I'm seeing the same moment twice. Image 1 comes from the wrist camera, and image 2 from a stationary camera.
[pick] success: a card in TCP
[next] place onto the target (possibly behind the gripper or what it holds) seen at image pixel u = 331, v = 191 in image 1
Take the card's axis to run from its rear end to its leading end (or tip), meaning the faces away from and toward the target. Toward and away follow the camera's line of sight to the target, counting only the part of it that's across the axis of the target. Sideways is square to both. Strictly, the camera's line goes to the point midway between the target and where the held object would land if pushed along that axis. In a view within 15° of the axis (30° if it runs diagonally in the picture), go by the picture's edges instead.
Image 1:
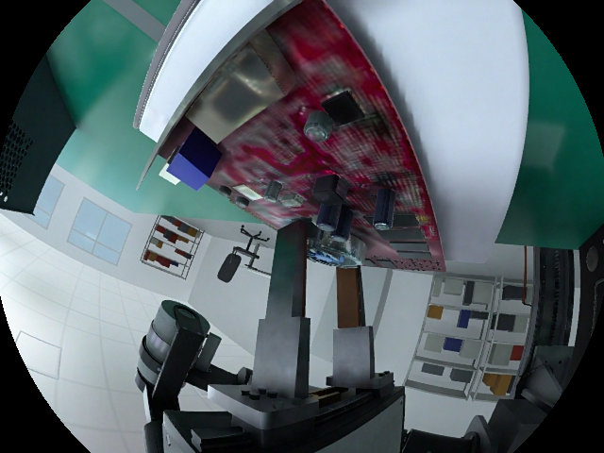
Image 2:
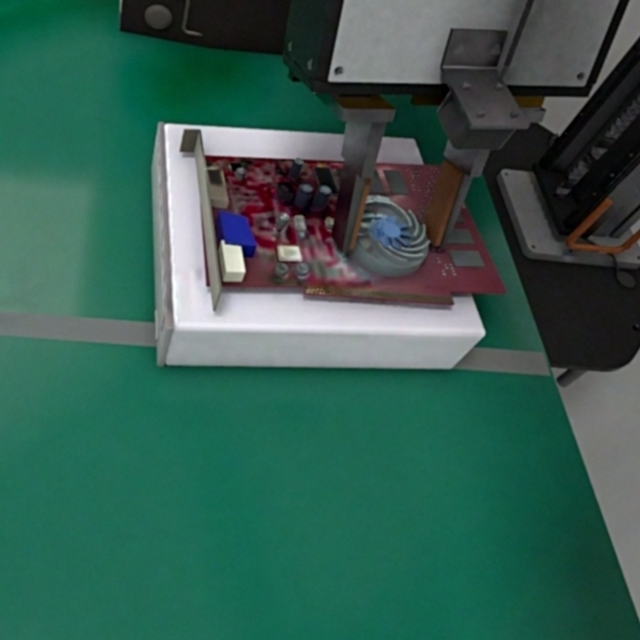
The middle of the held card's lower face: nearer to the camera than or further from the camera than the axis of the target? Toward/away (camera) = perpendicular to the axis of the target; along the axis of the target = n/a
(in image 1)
Further
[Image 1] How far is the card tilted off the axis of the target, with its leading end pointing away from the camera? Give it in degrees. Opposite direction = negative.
1
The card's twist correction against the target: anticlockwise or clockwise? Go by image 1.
The twist correction is clockwise.
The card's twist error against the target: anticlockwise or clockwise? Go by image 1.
The twist error is anticlockwise.
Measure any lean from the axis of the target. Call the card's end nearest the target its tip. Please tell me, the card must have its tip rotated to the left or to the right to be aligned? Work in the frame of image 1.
To the right.
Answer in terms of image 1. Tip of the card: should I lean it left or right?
Right.
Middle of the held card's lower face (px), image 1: (328, 219)
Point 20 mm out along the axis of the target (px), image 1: (318, 234)
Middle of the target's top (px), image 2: (308, 218)
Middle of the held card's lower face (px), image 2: (338, 225)
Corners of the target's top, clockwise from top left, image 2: (158, 121), (414, 137), (487, 334), (165, 327)
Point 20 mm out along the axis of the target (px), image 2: (318, 196)
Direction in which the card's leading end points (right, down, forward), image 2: [-0.14, 0.66, 0.74]
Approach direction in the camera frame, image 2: [-0.13, 0.62, 0.77]
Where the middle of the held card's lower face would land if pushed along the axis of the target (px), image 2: (335, 231)
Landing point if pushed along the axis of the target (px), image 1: (331, 208)
